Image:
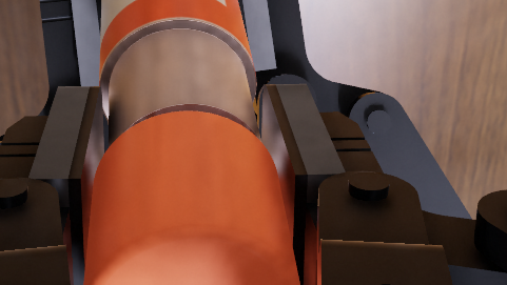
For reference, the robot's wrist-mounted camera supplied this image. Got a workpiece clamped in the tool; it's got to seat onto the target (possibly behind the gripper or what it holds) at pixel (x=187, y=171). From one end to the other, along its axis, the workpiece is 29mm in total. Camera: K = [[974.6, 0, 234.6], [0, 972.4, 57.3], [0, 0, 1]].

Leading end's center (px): (186, 192)
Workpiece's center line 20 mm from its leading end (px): (191, 278)
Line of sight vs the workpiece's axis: 32°
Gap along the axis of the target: 6 mm
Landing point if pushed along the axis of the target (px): (184, 167)
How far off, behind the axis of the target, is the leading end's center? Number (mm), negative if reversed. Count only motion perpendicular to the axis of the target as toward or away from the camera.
-1
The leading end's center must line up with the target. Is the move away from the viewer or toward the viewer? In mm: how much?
Away, 1 mm
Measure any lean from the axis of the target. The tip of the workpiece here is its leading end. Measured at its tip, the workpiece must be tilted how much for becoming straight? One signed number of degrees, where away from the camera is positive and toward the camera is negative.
-5°
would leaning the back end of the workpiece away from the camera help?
yes
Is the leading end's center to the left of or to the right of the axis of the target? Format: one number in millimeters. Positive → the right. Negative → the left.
0
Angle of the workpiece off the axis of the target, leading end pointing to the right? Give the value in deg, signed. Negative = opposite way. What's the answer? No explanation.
+1
